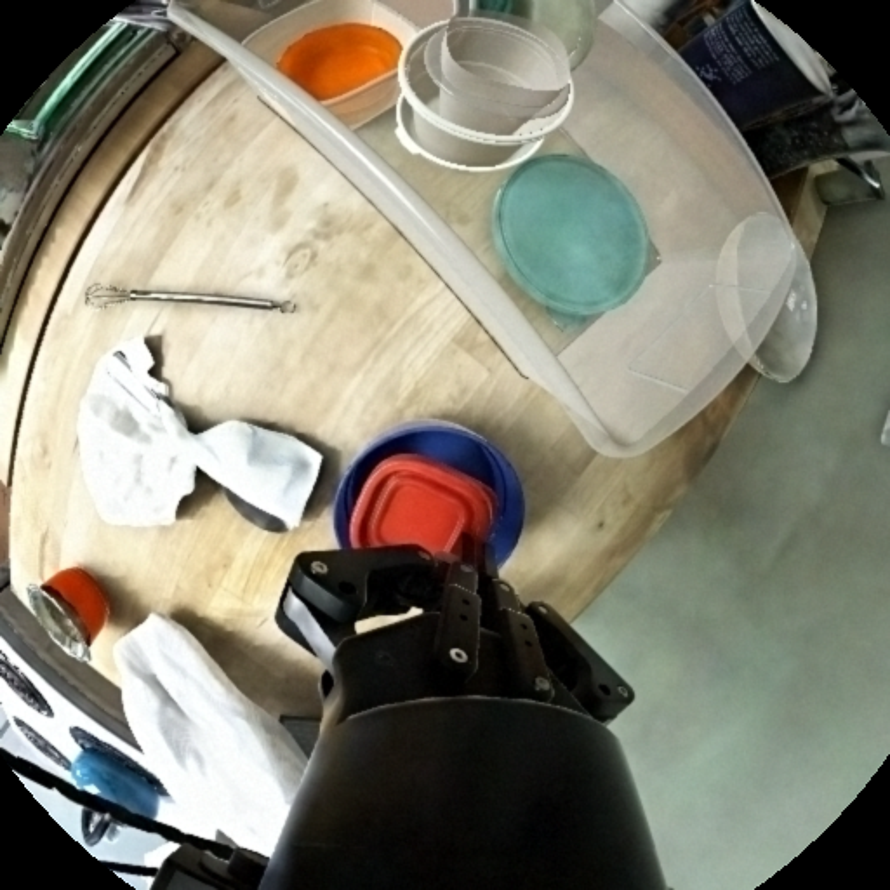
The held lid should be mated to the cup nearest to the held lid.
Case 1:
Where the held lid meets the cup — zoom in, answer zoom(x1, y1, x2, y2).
zoom(120, 300, 530, 710)
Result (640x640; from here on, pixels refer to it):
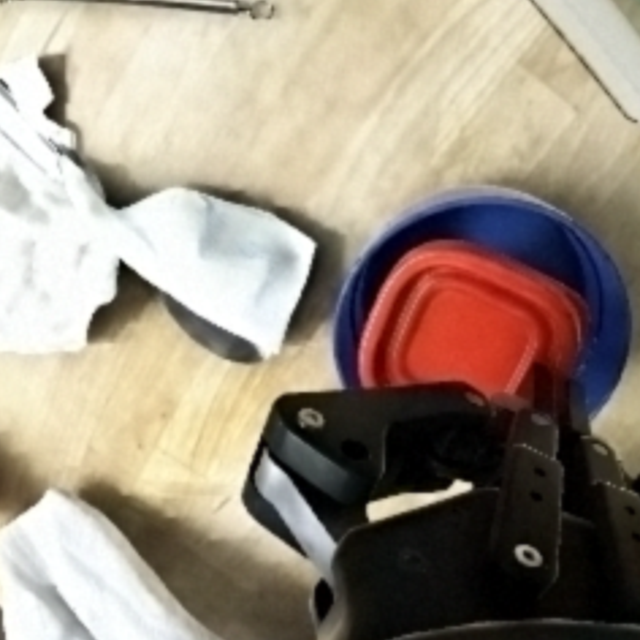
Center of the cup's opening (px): (485, 348)
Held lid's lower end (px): (473, 345)
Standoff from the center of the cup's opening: 7.6 mm
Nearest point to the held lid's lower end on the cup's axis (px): (488, 358)
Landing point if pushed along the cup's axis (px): (472, 335)
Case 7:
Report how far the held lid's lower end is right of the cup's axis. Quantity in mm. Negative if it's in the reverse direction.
-3.8
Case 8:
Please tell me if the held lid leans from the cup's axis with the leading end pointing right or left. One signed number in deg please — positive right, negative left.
10
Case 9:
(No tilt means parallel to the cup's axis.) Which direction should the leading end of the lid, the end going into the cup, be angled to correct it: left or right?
left
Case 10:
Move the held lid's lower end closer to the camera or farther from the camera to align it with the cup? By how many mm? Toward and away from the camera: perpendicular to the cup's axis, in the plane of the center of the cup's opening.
6.0 mm farther
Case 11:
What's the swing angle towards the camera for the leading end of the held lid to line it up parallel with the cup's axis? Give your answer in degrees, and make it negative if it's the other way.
6
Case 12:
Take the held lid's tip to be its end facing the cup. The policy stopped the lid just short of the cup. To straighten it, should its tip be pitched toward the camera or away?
Its tip should be pitched toward the camera.
